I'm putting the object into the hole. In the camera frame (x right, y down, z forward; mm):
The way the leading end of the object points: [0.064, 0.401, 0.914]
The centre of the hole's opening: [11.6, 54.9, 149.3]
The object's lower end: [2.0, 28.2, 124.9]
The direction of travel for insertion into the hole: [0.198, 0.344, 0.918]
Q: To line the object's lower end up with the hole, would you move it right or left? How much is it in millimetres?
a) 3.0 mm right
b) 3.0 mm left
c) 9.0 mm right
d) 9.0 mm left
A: a
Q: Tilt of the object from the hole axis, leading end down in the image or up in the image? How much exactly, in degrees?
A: down, 3°
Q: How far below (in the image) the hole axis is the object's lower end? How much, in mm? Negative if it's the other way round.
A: -16.4
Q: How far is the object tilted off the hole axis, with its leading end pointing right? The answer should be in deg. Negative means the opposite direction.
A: -8
